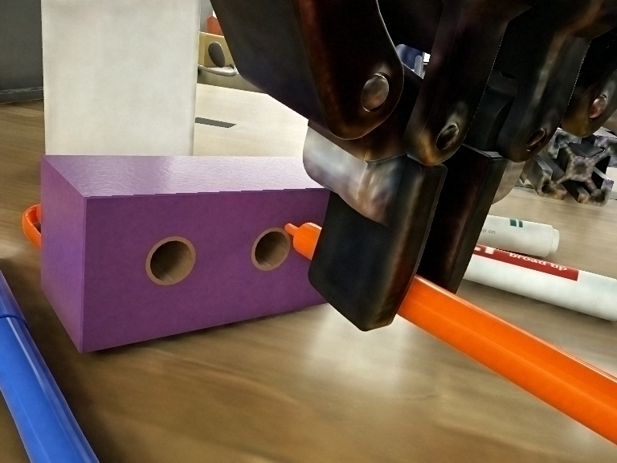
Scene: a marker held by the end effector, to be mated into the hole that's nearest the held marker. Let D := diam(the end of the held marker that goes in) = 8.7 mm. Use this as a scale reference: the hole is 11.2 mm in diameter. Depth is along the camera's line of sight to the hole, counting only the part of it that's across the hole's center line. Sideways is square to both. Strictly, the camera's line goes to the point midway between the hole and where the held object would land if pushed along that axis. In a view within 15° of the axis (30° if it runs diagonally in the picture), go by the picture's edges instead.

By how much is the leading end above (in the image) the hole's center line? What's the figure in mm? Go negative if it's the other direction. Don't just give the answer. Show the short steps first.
Leading end at [286, 226], hole at [271, 249]
Gap along the axis ≈ 5.1 mm
Pushed straight in, it lands at [276, 220]
Its miss has a component of 27.1 px toward the top of the picture
Scale that way ≈ 3.49 px/mm
Offset = 27.1 / 3.49 = 7.8 mm
Answer: 7.8
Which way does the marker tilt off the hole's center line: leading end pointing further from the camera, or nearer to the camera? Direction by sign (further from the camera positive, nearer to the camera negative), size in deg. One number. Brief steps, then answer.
If it were straight, the marker would be seen about 41° from end-on
It's seen about 41° from end-on
Its back end leans 41 - 41 = 0°
Answer: 0
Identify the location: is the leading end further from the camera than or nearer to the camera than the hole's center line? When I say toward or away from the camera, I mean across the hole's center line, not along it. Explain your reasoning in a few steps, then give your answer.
Leading end at [286, 226], hole at [271, 249]
Gap along the axis ≈ 5.1 mm
Pushed straight in, it lands at [276, 220]
Its miss has a component of 11.0 px nearer to the camera
Scale that way ≈ 2.65 px/mm
Offset = 11.0 / 2.65 = 4.2 mm
Answer: nearer
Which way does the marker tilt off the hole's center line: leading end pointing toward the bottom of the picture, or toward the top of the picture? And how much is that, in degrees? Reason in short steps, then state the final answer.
Leading end at [286, 226]
50 mm back along its center line: [421, 302]
If it were straight, that would be at [421, 305]
The difference has a component of 3.0 px toward the top of the picture
At about 4.73 px/mm, that's 3.0 / 4.73 = 0.6 mm
Its back end leans asin(0.6 / 50) = 1° that way, so its leading end points toward the bottom of the picture
Answer: down, 1 degree
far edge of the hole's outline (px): [283, 256]
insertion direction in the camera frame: [-0.60, -0.34, 0.72]
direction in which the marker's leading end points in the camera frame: [-0.60, -0.33, 0.73]
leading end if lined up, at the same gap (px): [281, 255]
